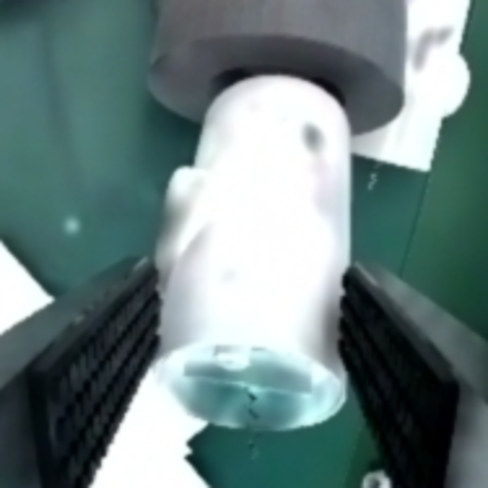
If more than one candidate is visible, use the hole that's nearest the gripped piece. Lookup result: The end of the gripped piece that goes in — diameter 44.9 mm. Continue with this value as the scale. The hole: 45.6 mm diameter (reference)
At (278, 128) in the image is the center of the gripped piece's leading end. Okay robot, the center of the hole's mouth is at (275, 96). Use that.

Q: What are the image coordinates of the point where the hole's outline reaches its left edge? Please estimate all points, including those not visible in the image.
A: (205, 91)

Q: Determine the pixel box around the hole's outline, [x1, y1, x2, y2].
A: [205, 65, 345, 122]

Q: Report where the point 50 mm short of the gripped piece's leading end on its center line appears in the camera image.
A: (263, 249)

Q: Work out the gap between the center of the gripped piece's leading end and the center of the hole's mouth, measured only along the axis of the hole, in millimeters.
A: 14.5 mm

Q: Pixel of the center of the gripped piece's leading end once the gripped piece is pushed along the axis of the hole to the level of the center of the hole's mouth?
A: (282, 87)

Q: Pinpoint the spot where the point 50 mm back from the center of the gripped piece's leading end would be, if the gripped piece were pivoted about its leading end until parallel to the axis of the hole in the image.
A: (262, 283)

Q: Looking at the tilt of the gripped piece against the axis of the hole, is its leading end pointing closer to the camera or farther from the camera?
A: Farther

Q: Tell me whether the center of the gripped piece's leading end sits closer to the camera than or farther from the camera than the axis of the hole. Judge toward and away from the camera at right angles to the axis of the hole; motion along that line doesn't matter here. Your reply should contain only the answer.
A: Closer

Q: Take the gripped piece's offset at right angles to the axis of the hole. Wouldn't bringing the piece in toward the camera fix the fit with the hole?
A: No
